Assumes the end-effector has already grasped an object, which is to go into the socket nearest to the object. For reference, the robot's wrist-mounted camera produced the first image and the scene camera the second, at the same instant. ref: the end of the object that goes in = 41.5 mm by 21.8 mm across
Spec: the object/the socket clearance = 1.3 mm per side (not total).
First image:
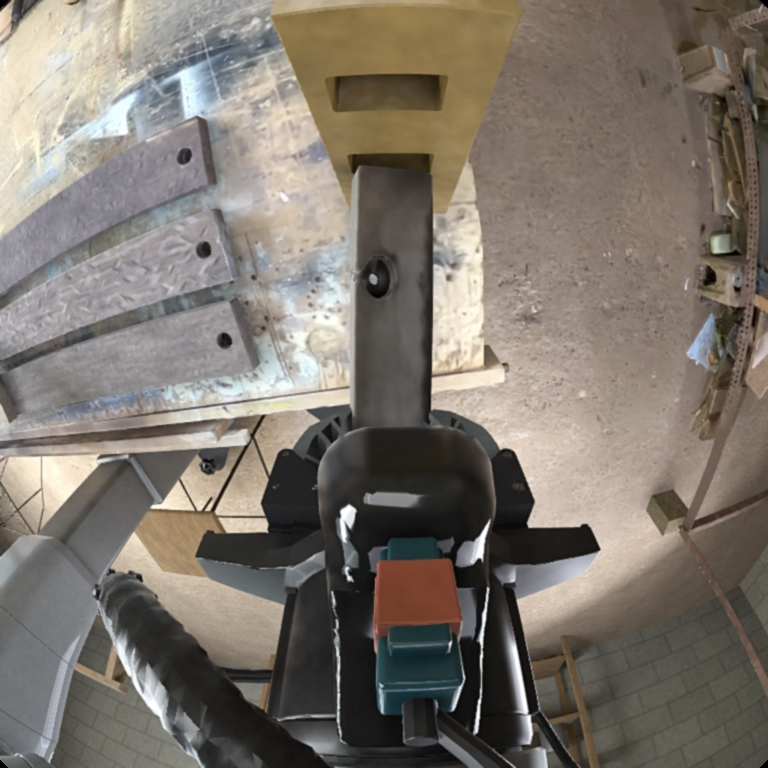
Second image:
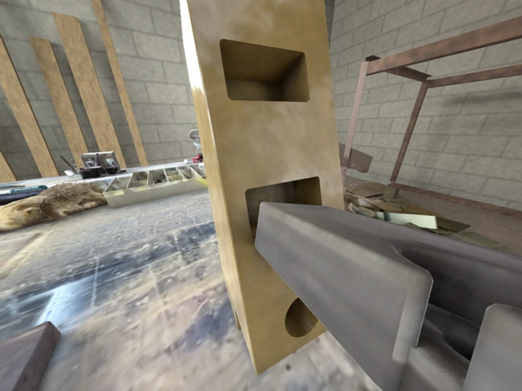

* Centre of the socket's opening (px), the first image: (390, 163)
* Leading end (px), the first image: (390, 173)
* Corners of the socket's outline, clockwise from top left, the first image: (346, 154), (434, 153), (430, 173), (352, 174)
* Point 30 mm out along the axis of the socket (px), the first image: (390, 214)
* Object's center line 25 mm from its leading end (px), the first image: (390, 214)
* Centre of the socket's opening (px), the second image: (288, 205)
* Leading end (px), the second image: (291, 224)
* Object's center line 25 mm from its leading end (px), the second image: (329, 243)
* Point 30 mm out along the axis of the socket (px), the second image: (335, 214)
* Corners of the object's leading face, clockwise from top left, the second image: (258, 201), (323, 205), (318, 243), (253, 246)
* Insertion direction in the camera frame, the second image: [-0.38, -0.05, 0.92]
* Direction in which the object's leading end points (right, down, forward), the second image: [-0.39, -0.12, 0.91]
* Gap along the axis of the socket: 1.3 mm
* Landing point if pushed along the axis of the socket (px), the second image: (290, 223)
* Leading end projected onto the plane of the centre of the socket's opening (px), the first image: (390, 171)
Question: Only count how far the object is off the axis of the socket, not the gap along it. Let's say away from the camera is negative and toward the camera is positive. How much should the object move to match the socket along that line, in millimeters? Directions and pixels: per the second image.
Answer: +4.2 mm
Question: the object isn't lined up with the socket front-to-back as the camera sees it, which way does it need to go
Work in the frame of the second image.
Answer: forward, toward the camera
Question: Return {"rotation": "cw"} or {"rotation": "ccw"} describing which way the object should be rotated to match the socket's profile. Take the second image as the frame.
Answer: {"rotation": "ccw"}
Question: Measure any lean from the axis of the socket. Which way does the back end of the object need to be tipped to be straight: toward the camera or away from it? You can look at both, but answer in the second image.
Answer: The back end needs to be tipped toward the camera.
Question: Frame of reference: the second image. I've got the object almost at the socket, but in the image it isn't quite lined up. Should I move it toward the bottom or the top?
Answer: top
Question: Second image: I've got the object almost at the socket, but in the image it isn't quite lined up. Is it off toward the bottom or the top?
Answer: bottom
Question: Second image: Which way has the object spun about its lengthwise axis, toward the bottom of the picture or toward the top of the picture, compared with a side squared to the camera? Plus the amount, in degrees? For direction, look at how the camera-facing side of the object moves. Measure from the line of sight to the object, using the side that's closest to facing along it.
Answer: 22° down
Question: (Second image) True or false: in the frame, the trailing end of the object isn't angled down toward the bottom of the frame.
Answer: False
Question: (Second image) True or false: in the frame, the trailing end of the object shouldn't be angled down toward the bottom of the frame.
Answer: True
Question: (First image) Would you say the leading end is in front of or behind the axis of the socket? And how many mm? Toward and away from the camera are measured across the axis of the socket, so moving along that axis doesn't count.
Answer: 9.7 mm behind
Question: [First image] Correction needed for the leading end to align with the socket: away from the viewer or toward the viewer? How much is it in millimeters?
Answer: 9.7 mm toward
